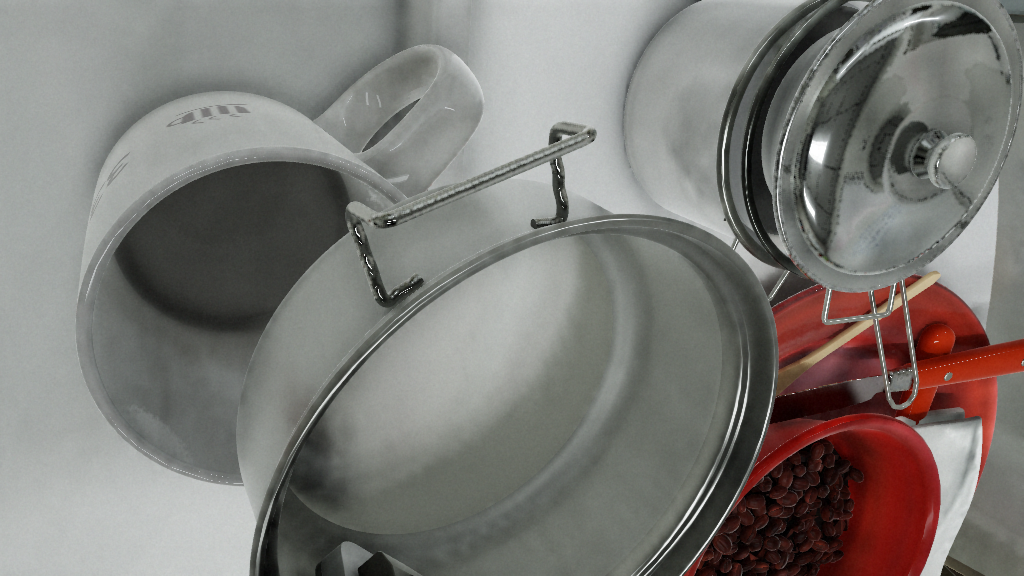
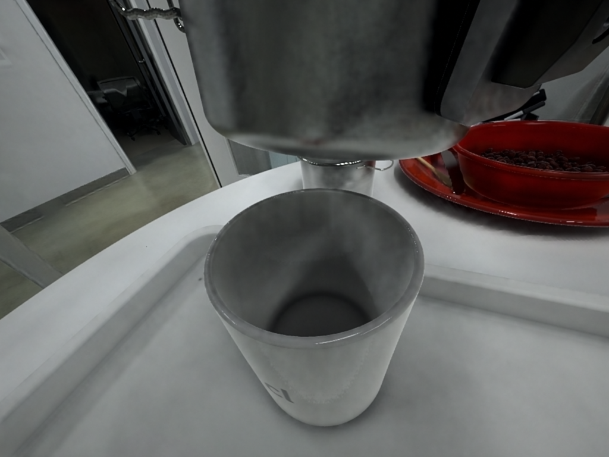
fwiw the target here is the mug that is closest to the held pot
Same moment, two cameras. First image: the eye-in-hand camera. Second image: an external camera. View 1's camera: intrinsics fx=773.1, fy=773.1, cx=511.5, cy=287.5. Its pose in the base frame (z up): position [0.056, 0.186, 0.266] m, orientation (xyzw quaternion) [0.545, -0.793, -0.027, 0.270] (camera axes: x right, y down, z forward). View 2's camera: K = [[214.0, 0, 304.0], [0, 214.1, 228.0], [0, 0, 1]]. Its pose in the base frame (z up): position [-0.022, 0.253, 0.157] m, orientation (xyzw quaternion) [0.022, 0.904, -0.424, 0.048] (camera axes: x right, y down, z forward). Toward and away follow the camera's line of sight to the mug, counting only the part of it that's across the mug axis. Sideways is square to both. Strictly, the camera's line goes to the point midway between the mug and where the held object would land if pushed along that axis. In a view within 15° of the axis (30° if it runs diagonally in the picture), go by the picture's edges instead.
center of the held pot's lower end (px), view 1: [457, 379]
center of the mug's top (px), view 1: [280, 331]
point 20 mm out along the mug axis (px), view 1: [295, 369]
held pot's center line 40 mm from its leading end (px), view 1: [564, 504]
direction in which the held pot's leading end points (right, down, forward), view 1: [-0.50, -0.43, 0.76]
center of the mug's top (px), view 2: [308, 237]
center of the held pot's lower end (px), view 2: [330, 128]
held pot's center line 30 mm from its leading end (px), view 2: [340, 23]
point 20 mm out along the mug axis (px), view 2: [303, 192]
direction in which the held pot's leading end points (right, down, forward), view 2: [-0.04, 0.81, 0.58]
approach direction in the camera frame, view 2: [0.11, 0.76, 0.64]
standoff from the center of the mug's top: 31.3 mm
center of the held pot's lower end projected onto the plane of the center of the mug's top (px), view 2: [332, 196]
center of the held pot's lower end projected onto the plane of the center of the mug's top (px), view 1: [413, 322]
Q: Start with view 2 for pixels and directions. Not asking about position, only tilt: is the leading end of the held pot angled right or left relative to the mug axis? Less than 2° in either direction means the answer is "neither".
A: left
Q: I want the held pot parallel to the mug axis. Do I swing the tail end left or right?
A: left
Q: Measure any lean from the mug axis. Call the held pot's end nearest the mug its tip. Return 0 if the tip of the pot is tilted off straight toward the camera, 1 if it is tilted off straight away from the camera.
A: 0
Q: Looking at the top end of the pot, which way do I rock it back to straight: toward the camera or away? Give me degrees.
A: Toward the camera, 4°
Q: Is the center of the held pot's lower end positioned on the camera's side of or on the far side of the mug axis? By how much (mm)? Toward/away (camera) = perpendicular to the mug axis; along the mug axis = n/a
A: far side, 28.5 mm
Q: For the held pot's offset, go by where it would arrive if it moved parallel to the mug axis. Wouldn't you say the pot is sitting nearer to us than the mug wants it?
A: No
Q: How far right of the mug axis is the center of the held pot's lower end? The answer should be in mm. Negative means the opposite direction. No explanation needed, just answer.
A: 11.1
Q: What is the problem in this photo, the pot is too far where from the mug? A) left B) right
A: B
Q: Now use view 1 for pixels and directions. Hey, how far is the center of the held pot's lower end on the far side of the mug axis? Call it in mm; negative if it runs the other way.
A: 14.5
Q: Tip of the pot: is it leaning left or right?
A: Left.
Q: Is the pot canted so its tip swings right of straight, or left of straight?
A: Left
